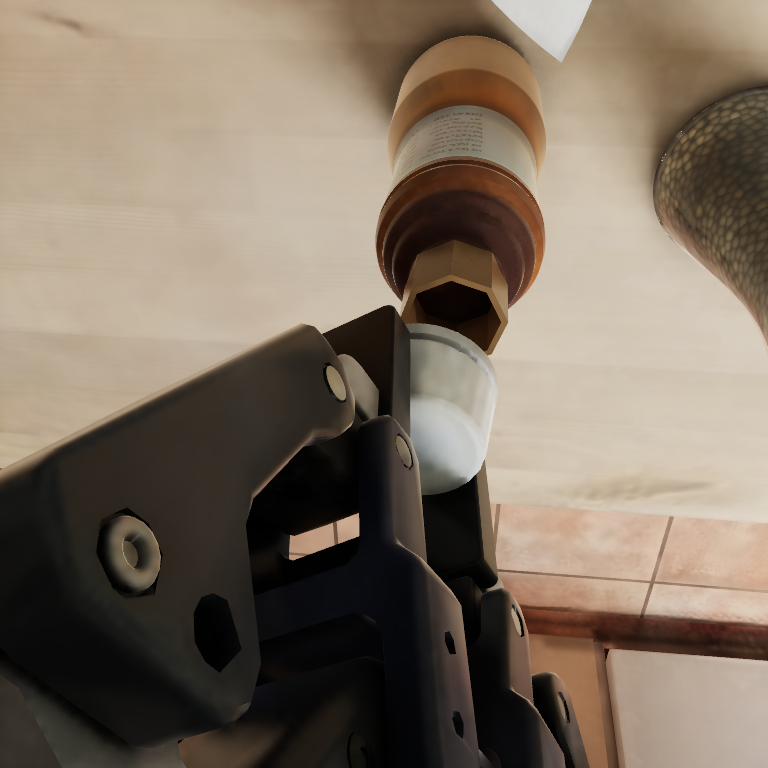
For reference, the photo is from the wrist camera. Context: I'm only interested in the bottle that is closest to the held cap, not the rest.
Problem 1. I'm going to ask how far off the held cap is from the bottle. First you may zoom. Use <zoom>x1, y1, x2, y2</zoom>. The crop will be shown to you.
<zoom>310, 210, 610, 510</zoom>
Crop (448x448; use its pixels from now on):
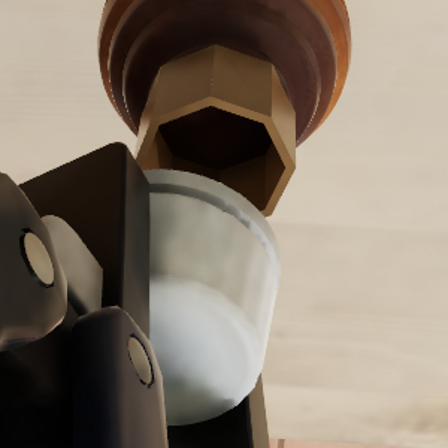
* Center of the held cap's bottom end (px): [170, 256]
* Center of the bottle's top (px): [212, 168]
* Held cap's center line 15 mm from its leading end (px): [154, 332]
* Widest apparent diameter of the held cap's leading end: 220 px
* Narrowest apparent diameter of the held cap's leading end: 163 px
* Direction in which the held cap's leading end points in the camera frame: [0.17, -0.65, 0.74]
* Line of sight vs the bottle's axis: 33°
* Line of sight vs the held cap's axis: 41°
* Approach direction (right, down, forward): [0.12, -0.61, 0.79]
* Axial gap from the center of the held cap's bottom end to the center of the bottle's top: 22 mm
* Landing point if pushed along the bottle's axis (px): [181, 167]
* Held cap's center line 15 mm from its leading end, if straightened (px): [161, 327]
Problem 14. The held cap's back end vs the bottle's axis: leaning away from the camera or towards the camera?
Away
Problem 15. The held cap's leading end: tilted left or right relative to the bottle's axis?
Right
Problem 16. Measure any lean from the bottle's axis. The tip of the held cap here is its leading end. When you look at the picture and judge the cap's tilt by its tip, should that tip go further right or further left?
The tip should go further left.
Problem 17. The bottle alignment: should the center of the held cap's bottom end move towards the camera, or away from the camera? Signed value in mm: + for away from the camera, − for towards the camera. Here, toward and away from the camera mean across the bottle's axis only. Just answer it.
0
